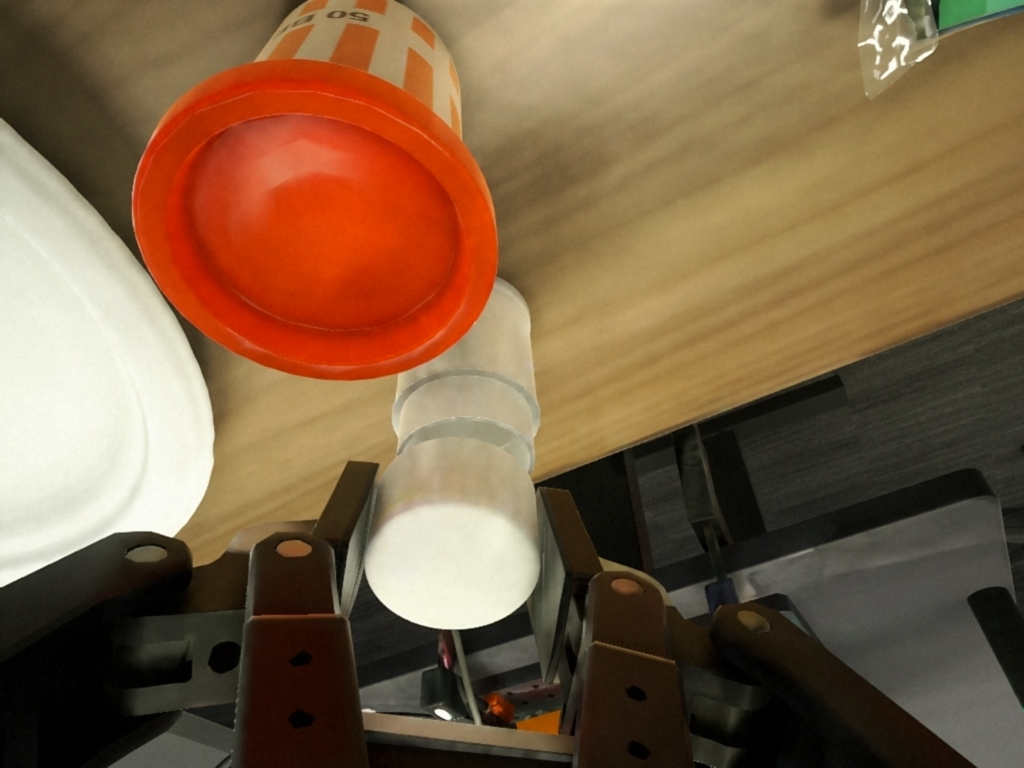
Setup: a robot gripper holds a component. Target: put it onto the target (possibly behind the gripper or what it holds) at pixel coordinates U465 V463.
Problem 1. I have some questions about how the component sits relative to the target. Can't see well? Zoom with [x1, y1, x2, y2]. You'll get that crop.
[320, 320, 610, 610]
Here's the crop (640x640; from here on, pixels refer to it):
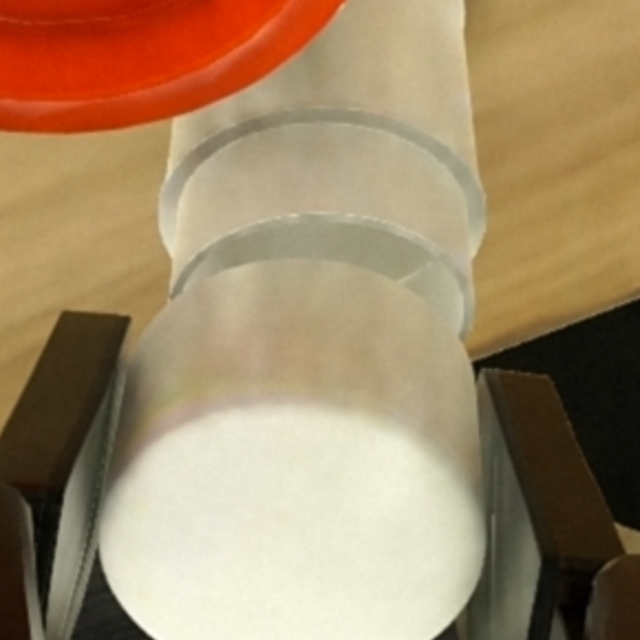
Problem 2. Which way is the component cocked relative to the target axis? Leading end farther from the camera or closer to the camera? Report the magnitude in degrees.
farther, 15°
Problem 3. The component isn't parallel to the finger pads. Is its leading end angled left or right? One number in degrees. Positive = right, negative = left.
0
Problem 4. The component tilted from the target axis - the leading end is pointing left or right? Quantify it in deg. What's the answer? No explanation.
right, 1°
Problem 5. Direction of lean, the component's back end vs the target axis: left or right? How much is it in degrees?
left, 1°
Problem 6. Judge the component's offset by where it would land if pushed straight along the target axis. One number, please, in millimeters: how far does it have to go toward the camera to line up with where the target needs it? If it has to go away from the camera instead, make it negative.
+1.5 mm
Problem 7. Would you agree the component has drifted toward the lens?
No
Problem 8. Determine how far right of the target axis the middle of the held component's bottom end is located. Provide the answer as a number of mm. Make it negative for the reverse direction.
-1.7
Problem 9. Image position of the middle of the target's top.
x=321, y=316
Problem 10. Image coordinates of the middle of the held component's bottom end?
x=301, y=400
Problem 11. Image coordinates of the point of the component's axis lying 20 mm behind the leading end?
x=291, y=558
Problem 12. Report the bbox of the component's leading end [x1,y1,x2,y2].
[125, 256, 474, 529]
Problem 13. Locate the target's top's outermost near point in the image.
x=325, y=213
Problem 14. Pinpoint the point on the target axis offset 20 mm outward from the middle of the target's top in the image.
x=318, y=497
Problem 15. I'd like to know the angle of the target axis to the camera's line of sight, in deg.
52°
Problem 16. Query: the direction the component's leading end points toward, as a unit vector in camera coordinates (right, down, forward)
[-0.03, -0.51, 0.86]
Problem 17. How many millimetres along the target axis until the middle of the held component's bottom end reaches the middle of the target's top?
8.7 mm
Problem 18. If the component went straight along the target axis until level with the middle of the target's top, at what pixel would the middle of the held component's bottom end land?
x=303, y=326
